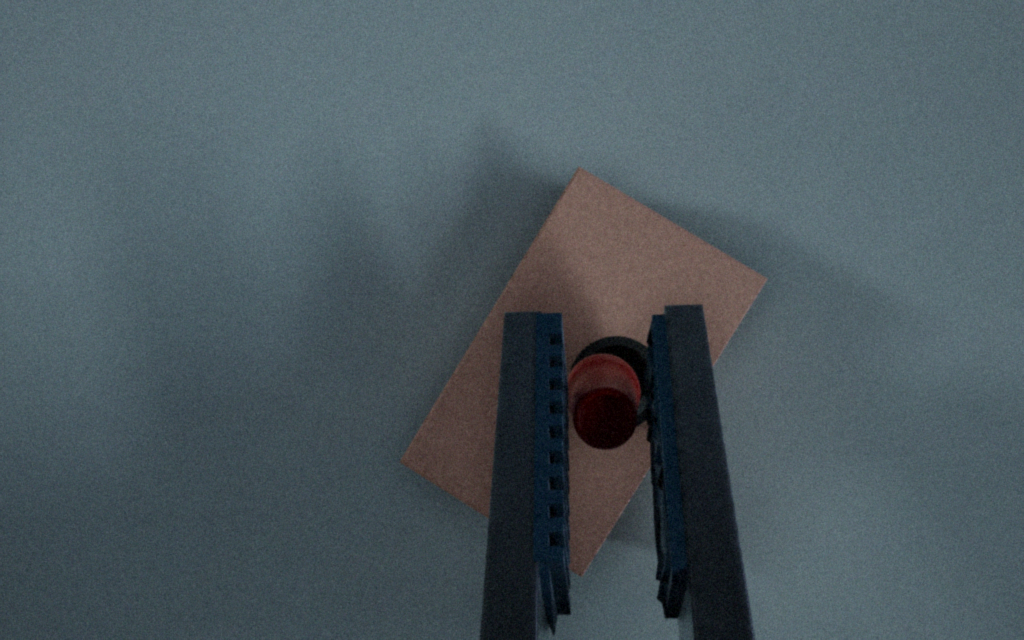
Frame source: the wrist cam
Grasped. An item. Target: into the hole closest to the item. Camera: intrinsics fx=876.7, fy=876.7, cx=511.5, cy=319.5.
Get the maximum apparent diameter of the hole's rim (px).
77 px

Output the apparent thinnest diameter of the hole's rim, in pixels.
76 px

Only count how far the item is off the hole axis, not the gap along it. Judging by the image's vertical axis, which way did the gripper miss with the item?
Down

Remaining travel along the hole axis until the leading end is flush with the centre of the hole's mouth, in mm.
Hard to tell when looking along the axis: about 0 to 16 mm. A look from the side would help.

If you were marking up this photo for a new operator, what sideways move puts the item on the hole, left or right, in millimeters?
Right, 2.9 mm

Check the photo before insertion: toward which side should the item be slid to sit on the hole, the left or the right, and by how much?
The right, 2.9 mm

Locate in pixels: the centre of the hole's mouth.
(616, 383)

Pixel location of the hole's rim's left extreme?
(577, 383)

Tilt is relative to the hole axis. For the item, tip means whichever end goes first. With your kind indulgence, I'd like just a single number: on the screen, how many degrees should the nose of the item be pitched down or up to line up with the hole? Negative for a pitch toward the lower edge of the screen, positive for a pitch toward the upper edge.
-4°

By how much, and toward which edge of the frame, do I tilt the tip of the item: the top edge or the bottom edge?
4° toward the bottom edge

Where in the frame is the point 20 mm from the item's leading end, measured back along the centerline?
(603, 406)

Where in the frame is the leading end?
(602, 389)

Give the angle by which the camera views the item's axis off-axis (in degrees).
8°

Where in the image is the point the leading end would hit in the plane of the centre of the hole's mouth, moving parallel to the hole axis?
(601, 386)
